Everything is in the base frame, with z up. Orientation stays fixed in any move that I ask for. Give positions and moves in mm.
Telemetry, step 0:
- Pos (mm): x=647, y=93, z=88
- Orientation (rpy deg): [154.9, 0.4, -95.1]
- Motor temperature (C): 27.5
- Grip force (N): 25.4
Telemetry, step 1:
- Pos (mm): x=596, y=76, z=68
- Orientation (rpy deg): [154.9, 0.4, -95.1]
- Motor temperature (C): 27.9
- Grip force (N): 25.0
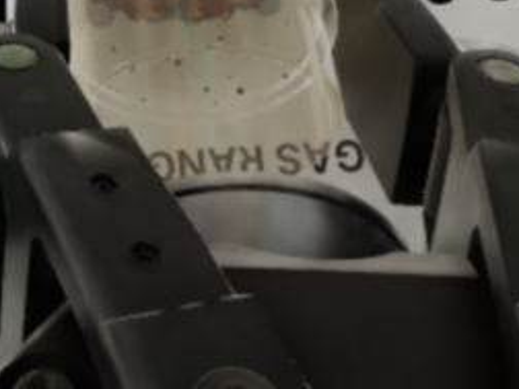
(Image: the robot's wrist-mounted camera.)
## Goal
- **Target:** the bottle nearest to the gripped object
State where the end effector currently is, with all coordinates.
x=596, y=76, z=68
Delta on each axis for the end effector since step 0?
x=-51, y=-17, z=-20
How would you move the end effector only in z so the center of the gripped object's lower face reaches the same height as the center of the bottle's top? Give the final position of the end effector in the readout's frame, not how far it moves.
x=596, y=76, z=45
